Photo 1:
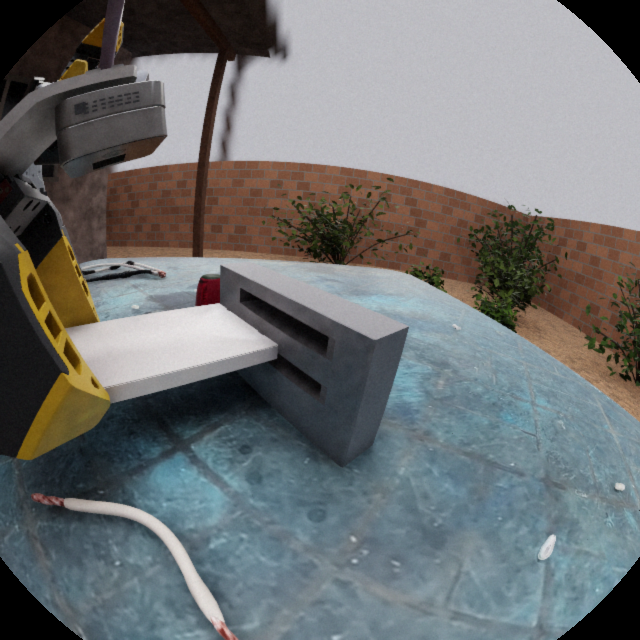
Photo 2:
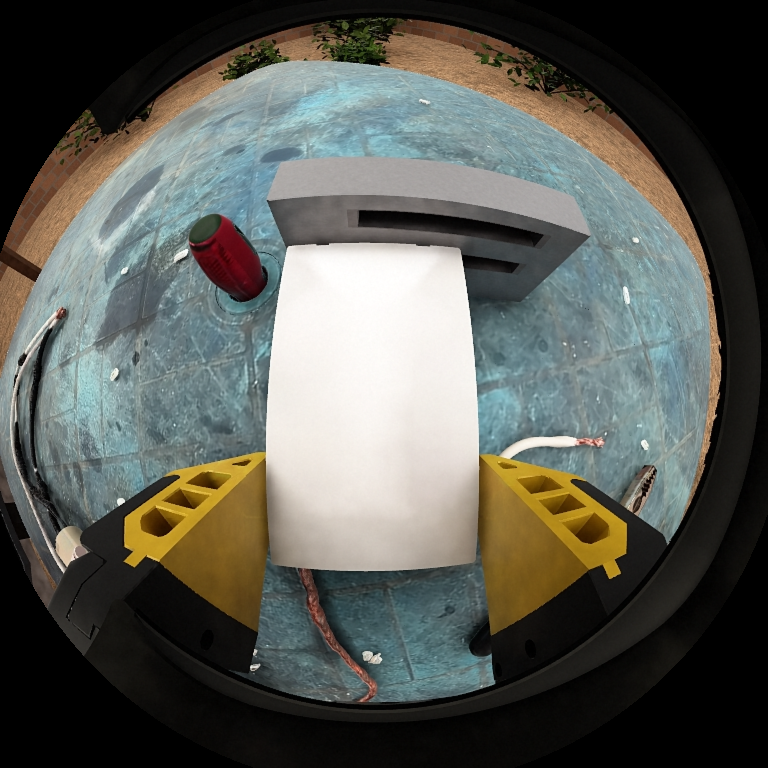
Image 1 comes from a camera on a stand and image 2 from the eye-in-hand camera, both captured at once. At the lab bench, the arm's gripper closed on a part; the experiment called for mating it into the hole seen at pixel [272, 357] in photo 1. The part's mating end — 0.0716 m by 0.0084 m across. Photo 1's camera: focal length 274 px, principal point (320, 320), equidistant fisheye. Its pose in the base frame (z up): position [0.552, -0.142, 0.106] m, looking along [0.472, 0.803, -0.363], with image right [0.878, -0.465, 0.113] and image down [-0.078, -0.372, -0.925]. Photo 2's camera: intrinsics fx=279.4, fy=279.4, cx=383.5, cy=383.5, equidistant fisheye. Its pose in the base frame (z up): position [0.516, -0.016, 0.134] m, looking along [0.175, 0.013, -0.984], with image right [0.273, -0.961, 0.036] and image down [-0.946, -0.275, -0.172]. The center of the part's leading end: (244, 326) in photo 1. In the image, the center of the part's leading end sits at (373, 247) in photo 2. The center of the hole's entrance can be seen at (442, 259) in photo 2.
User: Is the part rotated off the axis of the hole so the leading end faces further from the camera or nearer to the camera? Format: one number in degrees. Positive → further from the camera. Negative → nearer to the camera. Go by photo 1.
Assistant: 1

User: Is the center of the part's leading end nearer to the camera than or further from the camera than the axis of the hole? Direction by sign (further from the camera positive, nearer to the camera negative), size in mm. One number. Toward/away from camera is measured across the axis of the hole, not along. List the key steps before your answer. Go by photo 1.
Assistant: Photo 1: leading end at (244, 326), hole at (272, 357)
Photo 2: leading end at (373, 247), hole at (442, 259)
Let g be the gap along the axis, d the offset away from photo 1's camera, and s the offset downward in photo 1
s ≈ -20.6 mm
In photo 1 it looks 10.7 mm out along the axis: 0.86 g + 0.5 d + 0.04 s = 10.7
In photo 2 it looks -27.6 mm across the axis (right is positive): -0.97 d + 0.25 s = -27.6
Solving: g = -0.1 mm, d = 23.1 mm
Final answer: 23.1

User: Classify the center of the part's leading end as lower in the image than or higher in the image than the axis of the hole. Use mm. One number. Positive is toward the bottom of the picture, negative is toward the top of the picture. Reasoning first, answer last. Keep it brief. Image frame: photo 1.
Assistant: Leading end at (244, 326), hole at (272, 357)
Gap along the axis ≈ -0.1 mm
Pushed straight in, it lands at (244, 326)
Its miss has a component of 37.1 px toward the top of the picture
Scale that way ≈ 1.8 px/mm
Offset = 37.1 / 1.8 = 20.6 mm
Final answer: -20.6
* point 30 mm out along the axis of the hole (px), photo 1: (220, 373)
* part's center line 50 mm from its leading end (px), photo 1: (162, 342)
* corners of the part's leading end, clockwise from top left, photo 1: (219, 303), (280, 344), (279, 358), (219, 313)
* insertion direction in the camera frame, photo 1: [0.72, -0.17, 0.67]
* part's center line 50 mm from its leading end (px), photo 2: (372, 362)
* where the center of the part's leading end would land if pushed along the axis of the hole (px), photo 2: (373, 247)

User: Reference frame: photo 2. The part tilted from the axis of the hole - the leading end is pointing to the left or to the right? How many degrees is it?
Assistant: left, 1 deg

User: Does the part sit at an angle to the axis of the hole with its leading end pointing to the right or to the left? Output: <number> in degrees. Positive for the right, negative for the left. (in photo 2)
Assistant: -1
